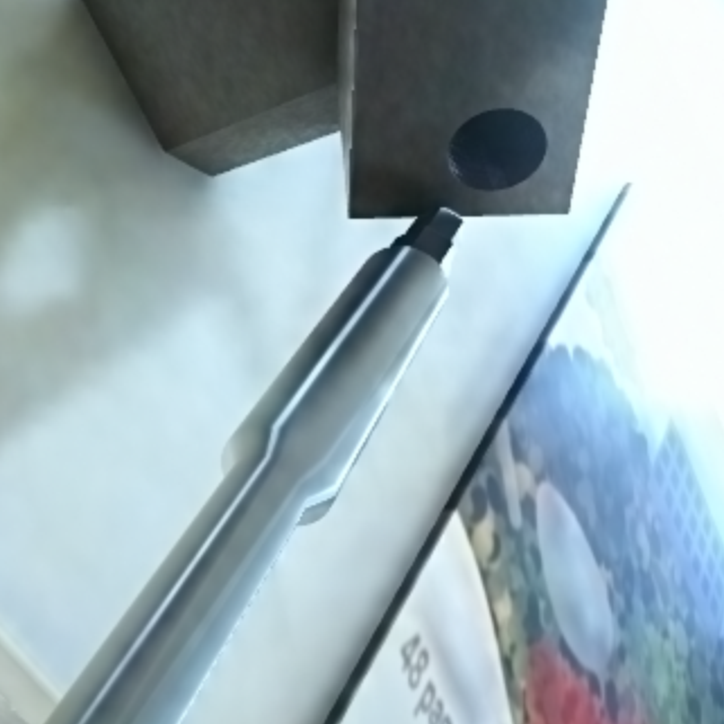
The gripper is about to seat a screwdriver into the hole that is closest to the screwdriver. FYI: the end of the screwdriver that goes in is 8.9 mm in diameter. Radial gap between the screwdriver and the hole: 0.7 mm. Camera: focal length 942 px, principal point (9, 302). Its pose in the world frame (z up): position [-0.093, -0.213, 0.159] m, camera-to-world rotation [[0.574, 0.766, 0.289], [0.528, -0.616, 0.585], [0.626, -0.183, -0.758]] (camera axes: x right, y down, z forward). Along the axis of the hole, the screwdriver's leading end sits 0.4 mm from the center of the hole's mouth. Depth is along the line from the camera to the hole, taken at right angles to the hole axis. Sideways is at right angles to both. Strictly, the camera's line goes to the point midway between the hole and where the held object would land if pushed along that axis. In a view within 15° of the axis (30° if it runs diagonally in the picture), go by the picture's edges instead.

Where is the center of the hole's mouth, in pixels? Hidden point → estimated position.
(496, 150)

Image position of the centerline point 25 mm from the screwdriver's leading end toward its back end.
(394, 297)

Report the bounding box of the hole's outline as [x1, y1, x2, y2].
[447, 108, 547, 190]

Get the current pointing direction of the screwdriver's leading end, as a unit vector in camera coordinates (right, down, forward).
[0.56, -0.40, 0.72]

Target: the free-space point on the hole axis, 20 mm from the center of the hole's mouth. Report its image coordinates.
(529, 238)

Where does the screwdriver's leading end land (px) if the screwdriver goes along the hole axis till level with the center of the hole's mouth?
(448, 214)

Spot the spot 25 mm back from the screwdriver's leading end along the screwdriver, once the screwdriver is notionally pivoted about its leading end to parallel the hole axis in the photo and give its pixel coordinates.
(479, 337)

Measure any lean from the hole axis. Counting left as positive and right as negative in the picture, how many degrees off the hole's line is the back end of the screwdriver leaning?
14.9°

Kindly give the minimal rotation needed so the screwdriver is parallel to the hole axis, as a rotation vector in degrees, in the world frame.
[-13, 5, 16]

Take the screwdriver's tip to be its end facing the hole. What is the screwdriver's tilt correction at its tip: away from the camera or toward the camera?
The tip needs 14.7° toward the camera.

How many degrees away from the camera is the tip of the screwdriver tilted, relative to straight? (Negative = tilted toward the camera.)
14.7°

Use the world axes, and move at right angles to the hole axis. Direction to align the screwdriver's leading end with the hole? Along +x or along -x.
-x

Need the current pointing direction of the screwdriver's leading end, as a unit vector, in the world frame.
[0.22, 0.97, -0.12]

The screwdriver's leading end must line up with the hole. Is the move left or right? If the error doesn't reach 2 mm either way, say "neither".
right

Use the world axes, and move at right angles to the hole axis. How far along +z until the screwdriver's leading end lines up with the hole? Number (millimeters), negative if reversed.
7

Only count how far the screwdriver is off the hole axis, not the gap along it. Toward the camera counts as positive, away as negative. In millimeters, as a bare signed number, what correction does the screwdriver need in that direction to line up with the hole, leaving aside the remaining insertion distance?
6

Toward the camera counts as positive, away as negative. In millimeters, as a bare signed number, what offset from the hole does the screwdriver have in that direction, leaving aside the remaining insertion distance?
-6
